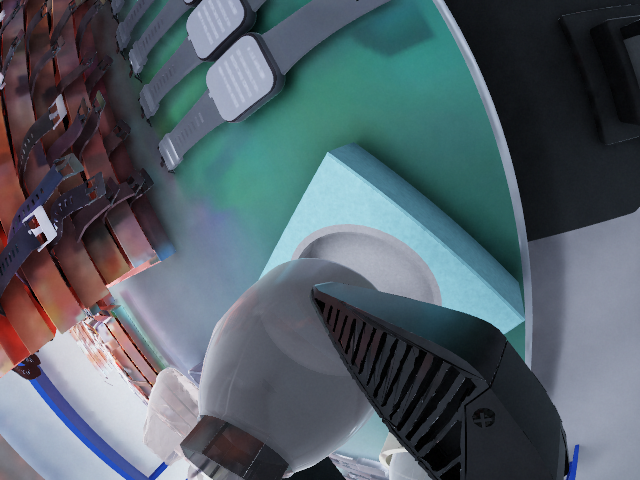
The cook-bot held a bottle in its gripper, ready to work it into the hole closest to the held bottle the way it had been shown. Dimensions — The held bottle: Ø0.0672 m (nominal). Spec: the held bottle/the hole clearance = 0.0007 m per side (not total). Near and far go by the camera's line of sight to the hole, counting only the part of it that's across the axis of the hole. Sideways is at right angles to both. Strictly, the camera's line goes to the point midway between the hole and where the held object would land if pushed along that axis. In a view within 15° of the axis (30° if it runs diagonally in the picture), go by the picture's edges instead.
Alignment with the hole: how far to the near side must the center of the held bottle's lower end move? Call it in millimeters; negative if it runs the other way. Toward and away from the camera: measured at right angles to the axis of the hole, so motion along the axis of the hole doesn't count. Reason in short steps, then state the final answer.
Leading end at (322, 323), hole at (359, 300)
Gap along the axis ≈ 14.1 mm
Pushed straight in, it lands at (335, 305)
Its miss has a component of 16.6 px to the far side
Scale that way ≈ 1.48 px/mm
Offset = 16.6 / 1.48 = 11.2 mm
=> 11.2
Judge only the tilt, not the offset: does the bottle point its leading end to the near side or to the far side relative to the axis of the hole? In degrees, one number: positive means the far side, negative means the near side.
10
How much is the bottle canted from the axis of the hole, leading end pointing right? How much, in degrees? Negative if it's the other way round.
-3
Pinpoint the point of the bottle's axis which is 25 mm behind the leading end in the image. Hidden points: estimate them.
(300, 360)
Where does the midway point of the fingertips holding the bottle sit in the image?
(269, 328)
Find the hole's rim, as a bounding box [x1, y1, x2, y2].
[294, 231, 434, 351]
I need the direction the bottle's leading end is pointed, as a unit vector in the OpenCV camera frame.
[0.35, -0.33, 0.88]
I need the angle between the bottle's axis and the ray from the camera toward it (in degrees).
42
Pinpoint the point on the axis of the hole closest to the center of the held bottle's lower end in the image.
(347, 320)
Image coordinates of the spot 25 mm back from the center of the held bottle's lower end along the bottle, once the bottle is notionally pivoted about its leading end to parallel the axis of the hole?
(294, 363)
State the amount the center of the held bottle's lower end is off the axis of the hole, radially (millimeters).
13.9
